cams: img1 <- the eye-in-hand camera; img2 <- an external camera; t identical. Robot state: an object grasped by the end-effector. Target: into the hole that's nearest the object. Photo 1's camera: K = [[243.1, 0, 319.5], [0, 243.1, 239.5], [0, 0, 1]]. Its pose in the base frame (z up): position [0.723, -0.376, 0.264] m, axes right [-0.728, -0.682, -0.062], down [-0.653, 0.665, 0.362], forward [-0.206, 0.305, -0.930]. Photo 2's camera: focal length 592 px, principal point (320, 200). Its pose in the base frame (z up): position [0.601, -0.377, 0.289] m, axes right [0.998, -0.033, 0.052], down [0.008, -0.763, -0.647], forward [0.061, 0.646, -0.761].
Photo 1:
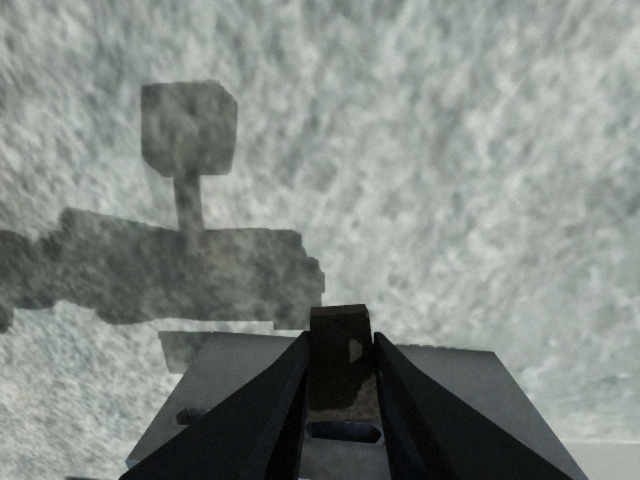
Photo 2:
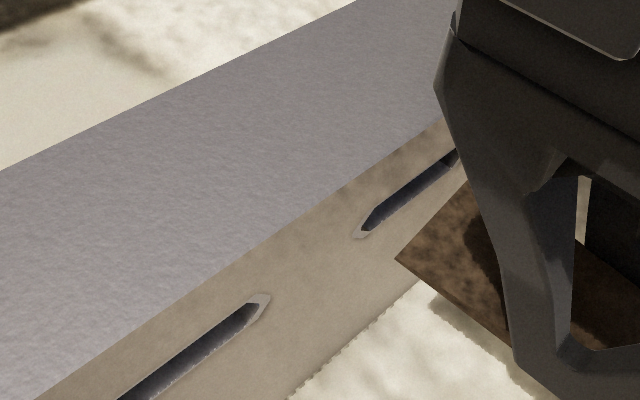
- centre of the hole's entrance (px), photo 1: (343, 431)
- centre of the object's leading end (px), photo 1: (344, 419)
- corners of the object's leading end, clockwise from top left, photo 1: (309, 420), (380, 416), (380, 418), (309, 422)
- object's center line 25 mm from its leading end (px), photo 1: (342, 373)
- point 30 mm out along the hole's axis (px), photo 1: (346, 386)
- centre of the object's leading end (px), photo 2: (439, 209)
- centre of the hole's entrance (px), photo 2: (415, 187)
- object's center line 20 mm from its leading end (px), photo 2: (511, 266)
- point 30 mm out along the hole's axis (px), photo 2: (524, 268)
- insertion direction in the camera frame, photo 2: [-0.69, -0.57, 0.44]
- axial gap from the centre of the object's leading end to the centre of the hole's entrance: 8 mm
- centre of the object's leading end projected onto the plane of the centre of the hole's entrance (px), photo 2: (413, 190)
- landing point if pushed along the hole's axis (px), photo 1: (343, 429)

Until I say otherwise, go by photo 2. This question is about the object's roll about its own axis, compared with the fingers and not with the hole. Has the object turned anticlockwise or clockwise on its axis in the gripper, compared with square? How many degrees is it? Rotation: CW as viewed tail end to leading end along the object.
4.7° anticlockwise

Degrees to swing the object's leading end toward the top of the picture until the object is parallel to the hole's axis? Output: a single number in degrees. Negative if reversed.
-1.9

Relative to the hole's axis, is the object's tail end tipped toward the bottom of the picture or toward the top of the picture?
down

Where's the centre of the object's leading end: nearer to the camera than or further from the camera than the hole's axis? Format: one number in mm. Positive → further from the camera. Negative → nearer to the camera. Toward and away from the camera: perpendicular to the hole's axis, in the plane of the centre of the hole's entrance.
0

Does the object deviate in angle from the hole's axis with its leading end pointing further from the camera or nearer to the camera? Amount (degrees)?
10.7° nearer
